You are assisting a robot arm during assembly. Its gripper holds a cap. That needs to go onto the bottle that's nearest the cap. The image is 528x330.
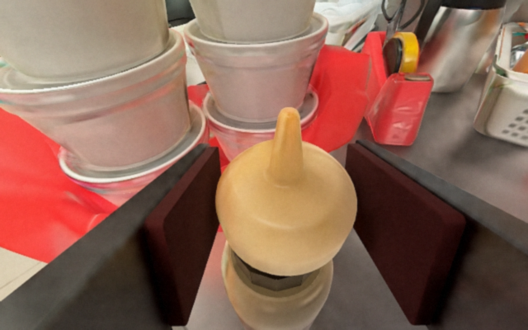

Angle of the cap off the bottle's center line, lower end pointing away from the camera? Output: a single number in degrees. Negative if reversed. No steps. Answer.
+4
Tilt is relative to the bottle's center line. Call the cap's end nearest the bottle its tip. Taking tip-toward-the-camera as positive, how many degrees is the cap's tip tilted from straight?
-4 degrees
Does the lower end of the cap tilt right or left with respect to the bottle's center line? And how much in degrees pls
0°
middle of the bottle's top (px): (276, 229)
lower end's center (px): (283, 210)
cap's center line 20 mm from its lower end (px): (285, 174)
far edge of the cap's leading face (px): (284, 164)
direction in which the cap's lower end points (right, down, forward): [0.04, 0.65, 0.75]
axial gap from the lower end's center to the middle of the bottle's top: 14 mm
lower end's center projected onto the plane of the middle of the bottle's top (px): (282, 230)
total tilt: 4°
